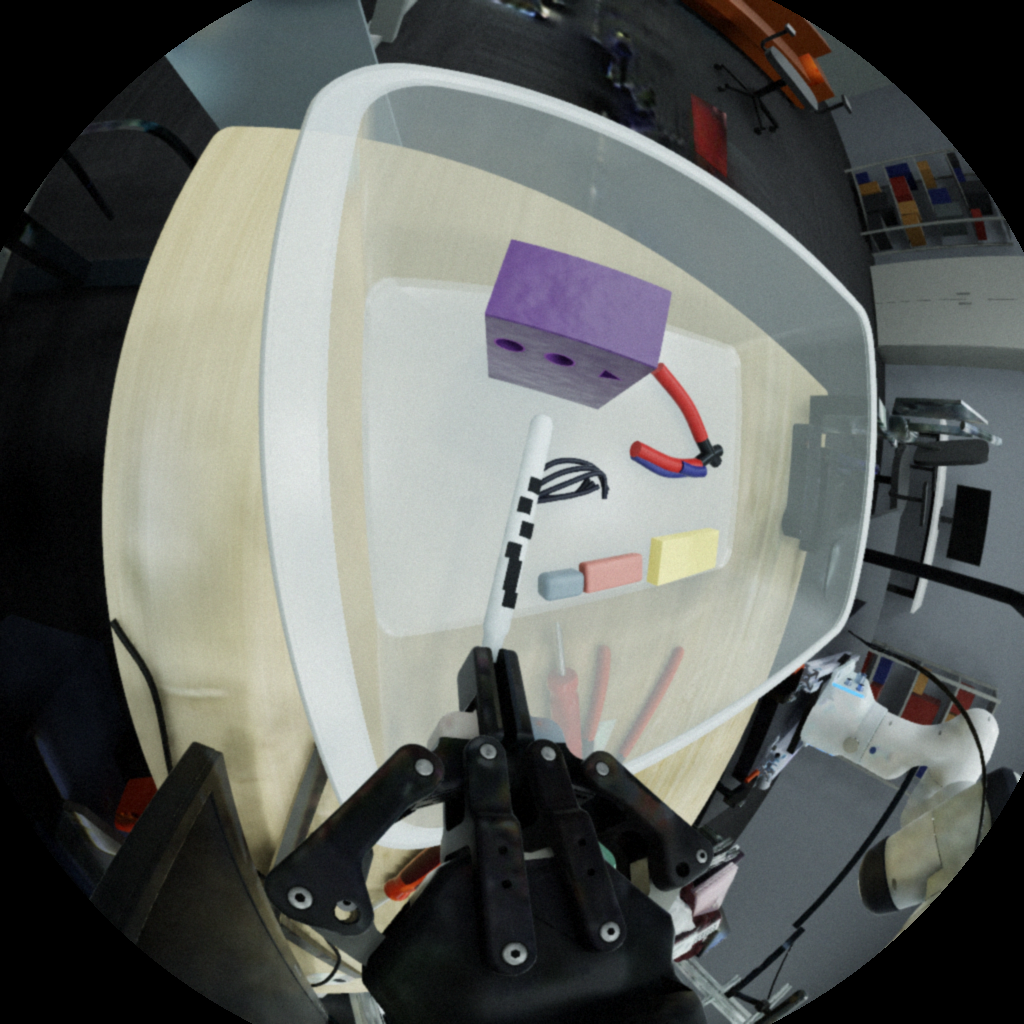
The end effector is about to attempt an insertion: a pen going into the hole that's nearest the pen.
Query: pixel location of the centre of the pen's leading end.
(542, 419)

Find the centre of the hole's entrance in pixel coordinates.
(559, 359)

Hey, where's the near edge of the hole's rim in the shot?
(561, 355)

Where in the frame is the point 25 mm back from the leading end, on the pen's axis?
(530, 472)

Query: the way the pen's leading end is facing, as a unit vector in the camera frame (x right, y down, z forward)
[0.22, -0.94, 0.26]

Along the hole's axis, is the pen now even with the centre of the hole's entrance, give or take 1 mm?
No

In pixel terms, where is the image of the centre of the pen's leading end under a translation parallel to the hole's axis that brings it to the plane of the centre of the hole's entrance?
(559, 358)

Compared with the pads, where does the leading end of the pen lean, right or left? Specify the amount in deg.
1° right

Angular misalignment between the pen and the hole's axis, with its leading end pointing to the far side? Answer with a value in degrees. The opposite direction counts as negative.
18

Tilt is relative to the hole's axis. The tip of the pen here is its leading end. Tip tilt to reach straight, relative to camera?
18° toward the camera.

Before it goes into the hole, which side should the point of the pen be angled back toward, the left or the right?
It should be angled back toward the right.

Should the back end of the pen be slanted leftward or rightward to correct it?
It should be slanted leftward.

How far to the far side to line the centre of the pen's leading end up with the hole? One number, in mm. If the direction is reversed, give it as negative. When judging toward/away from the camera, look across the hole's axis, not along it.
2

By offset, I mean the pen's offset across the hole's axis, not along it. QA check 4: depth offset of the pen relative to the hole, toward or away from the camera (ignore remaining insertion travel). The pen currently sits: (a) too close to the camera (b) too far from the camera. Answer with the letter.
a
